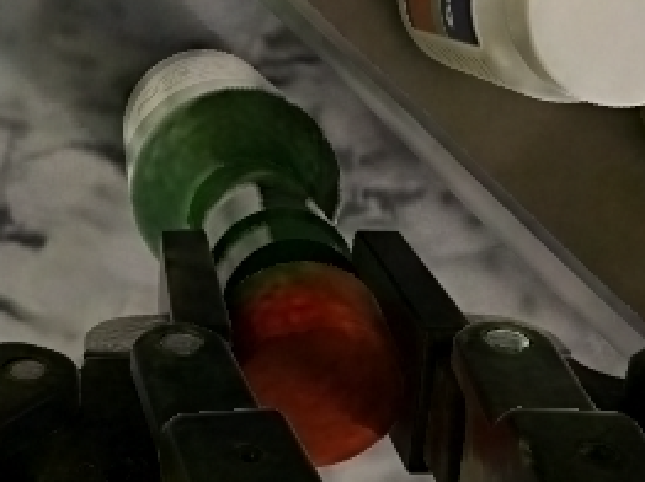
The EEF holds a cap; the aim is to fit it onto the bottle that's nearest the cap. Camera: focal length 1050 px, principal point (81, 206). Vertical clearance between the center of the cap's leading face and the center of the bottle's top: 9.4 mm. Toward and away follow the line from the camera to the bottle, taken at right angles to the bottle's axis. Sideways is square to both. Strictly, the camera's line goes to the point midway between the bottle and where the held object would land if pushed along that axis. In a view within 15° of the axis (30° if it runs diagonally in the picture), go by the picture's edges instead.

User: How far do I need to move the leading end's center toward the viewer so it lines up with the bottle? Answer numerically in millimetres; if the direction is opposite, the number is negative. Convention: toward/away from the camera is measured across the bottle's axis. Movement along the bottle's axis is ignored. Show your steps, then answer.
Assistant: Leading end at (294, 334), bottle at (293, 308)
Gap along the axis ≈ 9.4 mm
Pushed straight on, it lands at (283, 313)
Its miss has a component of 0.5 px away from the viewer
Scale that way ≈ 6.03 px/mm
Offset = 0.5 / 6.03 = 0.1 mm
Answer: 0.1
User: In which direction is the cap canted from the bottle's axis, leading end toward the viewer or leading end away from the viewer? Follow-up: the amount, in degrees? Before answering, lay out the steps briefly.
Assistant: Leading end at (294, 334)
10 mm back along its center line: (307, 376)
If it were straight, that would be at (306, 360)
The difference has a component of 15.9 px away from the viewer
At about 6.69 px/mm, that's 15.9 / 6.69 = 2.4 mm
Its rear end leans asin(2.4 / 10) = 14° that way, so its leading end points toward the viewer
Answer: toward, 14°
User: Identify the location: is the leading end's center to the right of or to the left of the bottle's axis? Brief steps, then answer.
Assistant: Leading end at (294, 334), bottle at (293, 308)
Gap along the axis ≈ 9.4 mm
Pushed straight on, it lands at (283, 313)
Its miss has a component of 11.0 px to the left
Scale that way ≈ 6.45 px/mm
Offset = 11.0 / 6.45 = 1.7 mm
Answer: left
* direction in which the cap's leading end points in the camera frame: [-0.01, -0.48, 0.88]
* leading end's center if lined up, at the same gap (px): (304, 329)
